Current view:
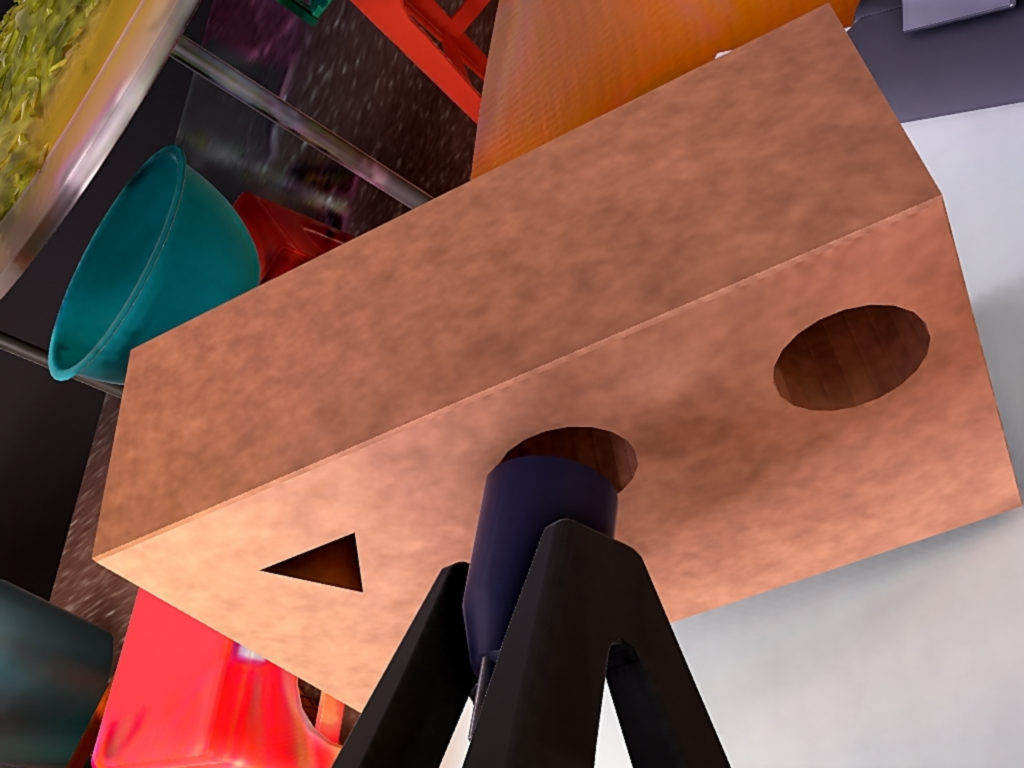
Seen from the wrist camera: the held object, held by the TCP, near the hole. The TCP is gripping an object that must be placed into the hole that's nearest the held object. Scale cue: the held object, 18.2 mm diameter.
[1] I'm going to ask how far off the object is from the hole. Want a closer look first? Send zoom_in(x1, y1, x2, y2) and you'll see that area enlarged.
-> zoom_in(330, 360, 640, 670)
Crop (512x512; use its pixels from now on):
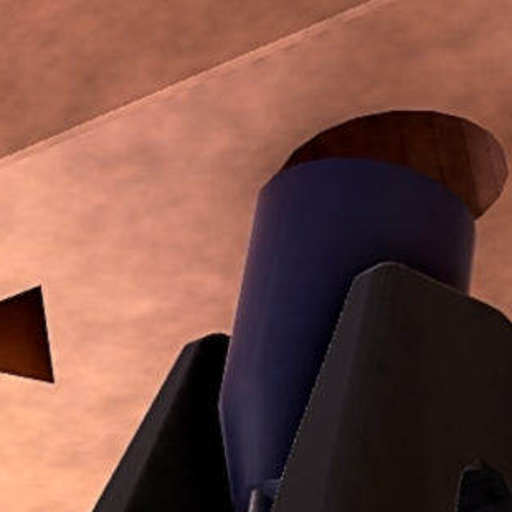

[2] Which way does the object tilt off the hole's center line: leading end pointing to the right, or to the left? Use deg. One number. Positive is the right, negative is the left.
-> 15

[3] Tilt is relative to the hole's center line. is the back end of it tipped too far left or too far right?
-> left

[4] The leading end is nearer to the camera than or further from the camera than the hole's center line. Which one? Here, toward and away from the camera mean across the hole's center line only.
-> Nearer

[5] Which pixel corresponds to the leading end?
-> (365, 223)

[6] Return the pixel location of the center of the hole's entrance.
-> (391, 184)

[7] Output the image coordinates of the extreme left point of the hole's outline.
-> (273, 203)

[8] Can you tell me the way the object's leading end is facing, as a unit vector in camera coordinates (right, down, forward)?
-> [0.15, -0.77, 0.63]

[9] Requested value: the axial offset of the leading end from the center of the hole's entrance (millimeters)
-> 5

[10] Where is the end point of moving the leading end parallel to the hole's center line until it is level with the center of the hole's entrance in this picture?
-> (357, 172)

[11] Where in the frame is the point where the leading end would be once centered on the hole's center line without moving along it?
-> (399, 235)
